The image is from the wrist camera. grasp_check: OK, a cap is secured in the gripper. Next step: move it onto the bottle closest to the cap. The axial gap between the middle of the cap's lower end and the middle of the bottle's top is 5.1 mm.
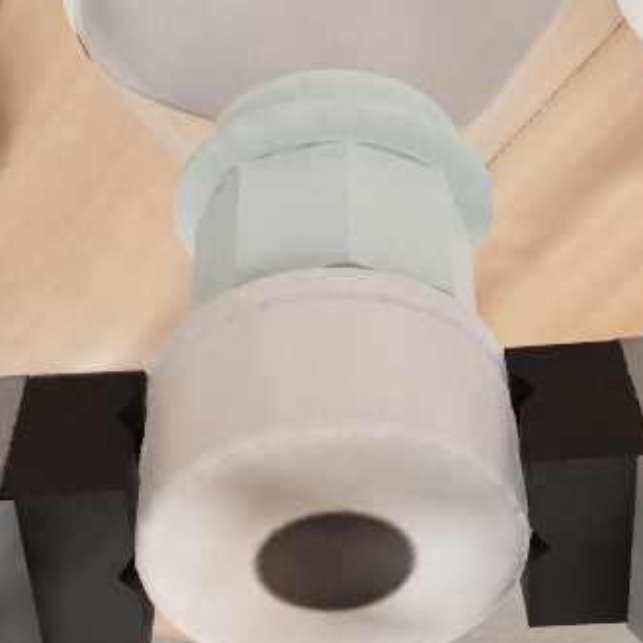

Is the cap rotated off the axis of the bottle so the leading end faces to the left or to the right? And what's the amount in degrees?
left, 1.3 degrees
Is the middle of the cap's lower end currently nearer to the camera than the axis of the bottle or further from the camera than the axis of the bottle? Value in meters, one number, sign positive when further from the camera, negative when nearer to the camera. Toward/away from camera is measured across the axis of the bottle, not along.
0.000
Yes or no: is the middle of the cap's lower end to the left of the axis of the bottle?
yes
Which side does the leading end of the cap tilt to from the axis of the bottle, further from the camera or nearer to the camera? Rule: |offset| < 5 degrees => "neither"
further
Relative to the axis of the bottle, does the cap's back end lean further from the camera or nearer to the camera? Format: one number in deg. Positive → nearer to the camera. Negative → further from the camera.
+10.4
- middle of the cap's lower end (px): (329, 396)
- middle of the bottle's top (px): (336, 349)
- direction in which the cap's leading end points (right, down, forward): [-0.08, -0.61, 0.79]
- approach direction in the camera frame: [-0.05, -0.74, 0.67]
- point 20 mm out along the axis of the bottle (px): (338, 556)
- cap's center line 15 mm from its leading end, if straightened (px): (330, 556)
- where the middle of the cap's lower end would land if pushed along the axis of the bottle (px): (328, 346)
